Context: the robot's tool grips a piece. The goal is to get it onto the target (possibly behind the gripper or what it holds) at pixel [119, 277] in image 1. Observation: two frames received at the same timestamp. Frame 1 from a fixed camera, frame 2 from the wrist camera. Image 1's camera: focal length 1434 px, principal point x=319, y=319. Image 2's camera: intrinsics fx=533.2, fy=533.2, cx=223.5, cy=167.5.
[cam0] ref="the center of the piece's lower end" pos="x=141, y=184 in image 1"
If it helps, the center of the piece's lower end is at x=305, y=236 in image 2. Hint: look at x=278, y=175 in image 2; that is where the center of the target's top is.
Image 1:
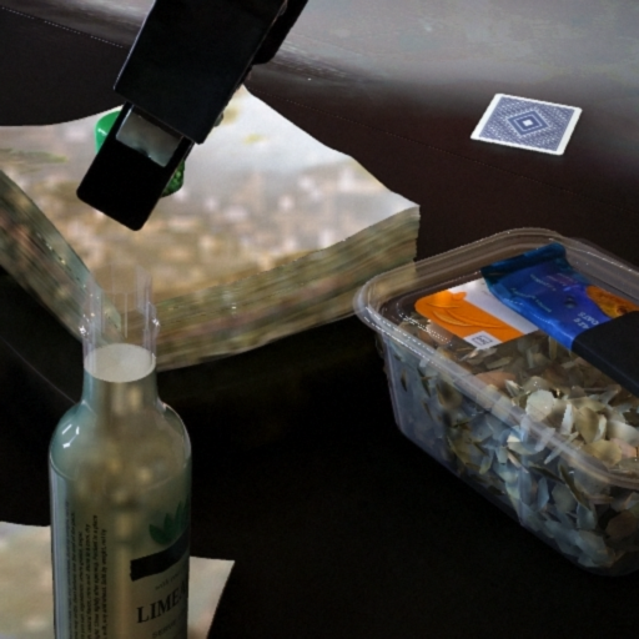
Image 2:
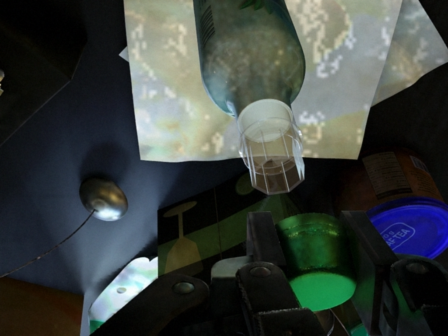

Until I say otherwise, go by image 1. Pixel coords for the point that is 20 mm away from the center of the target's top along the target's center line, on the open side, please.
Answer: x=119, y=220
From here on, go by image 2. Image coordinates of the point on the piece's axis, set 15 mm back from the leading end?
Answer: x=313, y=278
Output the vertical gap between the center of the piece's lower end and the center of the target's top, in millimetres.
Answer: 34.3 mm
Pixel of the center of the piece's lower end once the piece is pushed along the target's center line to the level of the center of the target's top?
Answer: x=286, y=160
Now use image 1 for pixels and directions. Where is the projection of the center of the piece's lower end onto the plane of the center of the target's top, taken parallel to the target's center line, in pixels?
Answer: x=141, y=284
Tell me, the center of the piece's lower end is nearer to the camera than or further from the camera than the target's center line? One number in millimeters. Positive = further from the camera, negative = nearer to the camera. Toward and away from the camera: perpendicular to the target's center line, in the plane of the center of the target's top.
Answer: -4.1
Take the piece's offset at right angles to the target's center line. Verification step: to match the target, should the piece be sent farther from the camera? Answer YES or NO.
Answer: YES
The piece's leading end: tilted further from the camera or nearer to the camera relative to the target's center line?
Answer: nearer
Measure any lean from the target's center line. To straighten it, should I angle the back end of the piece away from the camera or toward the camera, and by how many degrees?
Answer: Toward the camera, 3 degrees
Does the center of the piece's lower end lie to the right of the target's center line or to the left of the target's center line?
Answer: right
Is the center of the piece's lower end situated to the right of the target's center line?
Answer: yes
